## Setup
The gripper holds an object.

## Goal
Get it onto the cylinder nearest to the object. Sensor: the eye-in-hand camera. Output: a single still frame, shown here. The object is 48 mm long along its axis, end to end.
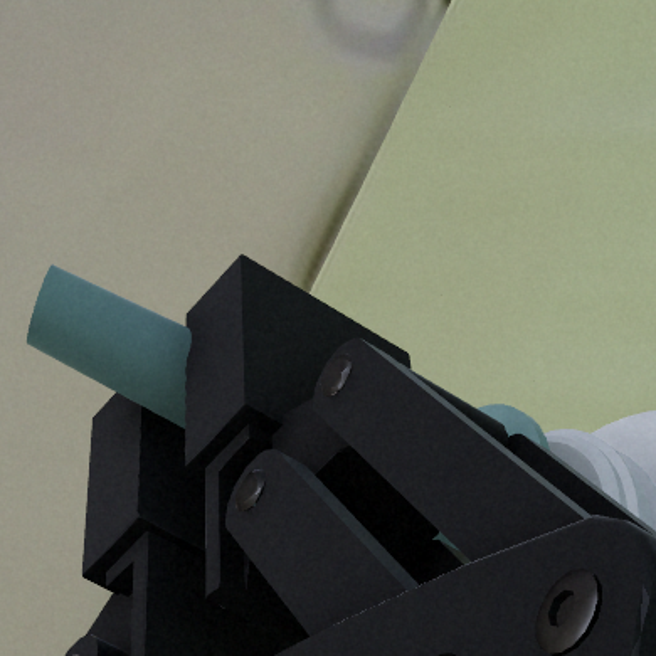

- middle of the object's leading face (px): x=469, y=518
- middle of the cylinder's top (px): x=514, y=546
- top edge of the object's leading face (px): x=524, y=412
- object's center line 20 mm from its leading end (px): x=296, y=432
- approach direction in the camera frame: [0.72, 0.50, 0.49]
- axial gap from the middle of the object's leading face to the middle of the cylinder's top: 5.9 mm
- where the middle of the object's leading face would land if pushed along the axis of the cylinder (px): x=513, y=545
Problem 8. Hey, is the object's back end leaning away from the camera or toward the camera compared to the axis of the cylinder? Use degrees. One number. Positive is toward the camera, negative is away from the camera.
-4
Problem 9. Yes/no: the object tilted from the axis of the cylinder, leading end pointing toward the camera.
yes
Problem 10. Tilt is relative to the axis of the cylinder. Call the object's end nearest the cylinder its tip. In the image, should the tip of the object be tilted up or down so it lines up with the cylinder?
down
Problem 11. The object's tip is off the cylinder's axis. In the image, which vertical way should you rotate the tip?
Down
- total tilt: 6 deg
